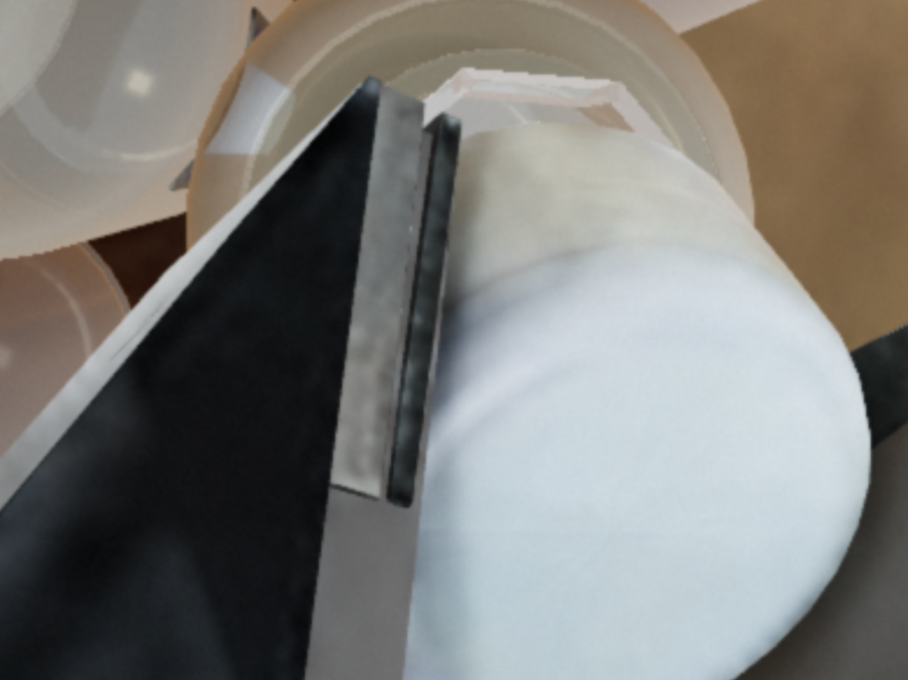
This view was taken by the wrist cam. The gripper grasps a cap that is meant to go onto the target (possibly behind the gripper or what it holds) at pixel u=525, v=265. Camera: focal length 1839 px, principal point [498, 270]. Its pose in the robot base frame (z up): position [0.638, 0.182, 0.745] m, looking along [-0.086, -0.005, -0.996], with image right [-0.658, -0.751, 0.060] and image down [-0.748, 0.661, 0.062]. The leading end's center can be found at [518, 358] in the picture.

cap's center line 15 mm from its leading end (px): [595, 498]
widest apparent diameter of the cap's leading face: 528 px
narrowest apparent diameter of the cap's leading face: 429 px
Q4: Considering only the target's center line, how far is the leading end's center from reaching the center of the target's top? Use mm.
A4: Can't tell exactly when looking along the axis: probably 0 to 12 mm. A look from the side would help.
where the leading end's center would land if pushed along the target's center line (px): [509, 344]
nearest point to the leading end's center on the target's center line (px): [535, 273]
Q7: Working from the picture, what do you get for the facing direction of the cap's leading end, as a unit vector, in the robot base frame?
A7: [0.46, -0.11, -0.88]
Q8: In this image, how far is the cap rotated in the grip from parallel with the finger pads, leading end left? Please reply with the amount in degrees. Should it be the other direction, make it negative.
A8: 0
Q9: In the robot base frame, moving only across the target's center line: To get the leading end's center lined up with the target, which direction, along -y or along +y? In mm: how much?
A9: -y, 4.2 mm
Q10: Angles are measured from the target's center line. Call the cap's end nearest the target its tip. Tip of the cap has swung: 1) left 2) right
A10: 1
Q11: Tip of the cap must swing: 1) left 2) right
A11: 2
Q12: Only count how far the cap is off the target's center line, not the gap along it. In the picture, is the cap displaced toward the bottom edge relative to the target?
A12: Yes
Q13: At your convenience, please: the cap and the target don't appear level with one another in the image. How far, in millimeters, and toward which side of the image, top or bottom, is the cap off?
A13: Toward the bottom, 5.2 mm
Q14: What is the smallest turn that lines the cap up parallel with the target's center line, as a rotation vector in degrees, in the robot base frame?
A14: [7, 27, 0]
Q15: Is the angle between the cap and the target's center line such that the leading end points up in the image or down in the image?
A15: up
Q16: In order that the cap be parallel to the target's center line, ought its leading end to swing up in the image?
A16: no
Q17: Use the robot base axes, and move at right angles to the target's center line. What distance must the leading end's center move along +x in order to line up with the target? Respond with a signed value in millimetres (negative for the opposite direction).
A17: 3.3
